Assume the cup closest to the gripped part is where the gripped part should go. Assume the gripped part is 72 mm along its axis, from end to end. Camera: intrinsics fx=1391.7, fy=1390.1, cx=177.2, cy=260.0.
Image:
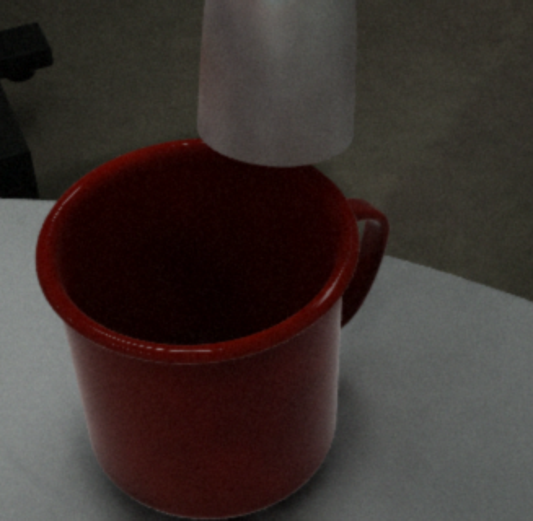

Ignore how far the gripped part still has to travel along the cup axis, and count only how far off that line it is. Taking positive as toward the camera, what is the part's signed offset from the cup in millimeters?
-28.8 mm
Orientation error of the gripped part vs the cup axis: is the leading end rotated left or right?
Left
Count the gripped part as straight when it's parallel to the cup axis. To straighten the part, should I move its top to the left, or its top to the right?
Top to the left
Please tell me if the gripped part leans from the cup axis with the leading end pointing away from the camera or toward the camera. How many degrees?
11° toward
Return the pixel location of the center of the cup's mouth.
(194, 236)
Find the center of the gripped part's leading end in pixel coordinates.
(274, 131)
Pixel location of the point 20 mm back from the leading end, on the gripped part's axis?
(279, 67)
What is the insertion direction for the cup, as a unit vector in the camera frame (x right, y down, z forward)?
[0.08, 0.73, 0.68]
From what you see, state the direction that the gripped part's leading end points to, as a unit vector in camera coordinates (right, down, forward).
[-0.02, 0.85, 0.53]
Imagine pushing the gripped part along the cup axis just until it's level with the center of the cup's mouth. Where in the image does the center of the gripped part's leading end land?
(276, 166)
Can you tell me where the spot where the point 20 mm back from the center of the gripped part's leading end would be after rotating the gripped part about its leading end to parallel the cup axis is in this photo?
(272, 74)
